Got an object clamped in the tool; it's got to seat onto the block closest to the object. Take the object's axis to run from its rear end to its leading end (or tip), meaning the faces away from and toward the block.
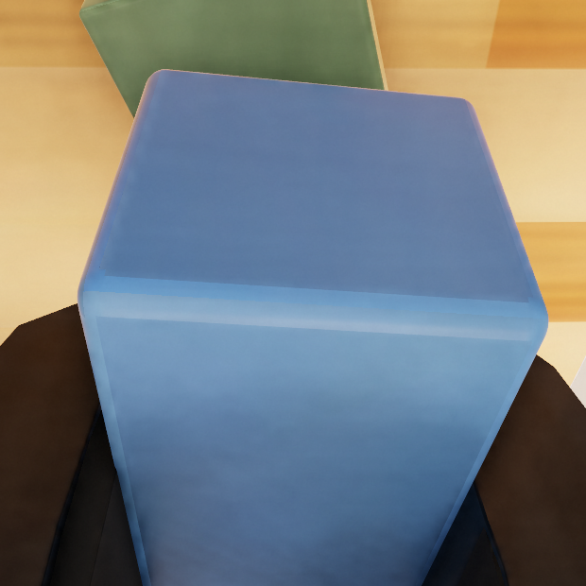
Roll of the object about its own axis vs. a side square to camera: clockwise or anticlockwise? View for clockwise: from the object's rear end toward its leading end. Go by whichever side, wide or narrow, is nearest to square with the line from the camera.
clockwise
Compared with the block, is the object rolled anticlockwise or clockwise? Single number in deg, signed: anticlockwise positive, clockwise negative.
-21
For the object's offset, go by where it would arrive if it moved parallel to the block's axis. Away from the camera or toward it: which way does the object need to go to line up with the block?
toward
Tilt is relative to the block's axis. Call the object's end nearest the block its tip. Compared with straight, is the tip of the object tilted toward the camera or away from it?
The tip is tilted 4° away from the camera.
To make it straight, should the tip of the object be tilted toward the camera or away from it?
The tip should be tilted 4° toward the camera.
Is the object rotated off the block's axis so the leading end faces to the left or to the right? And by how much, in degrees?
0 degrees
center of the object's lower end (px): (292, 327)
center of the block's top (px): (294, 207)
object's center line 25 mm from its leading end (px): (290, 512)
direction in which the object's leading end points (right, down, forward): [-0.03, -0.72, 0.69]
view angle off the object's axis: 43 degrees
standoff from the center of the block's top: 18.6 mm
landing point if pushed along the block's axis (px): (292, 226)
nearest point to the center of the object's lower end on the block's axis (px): (293, 308)
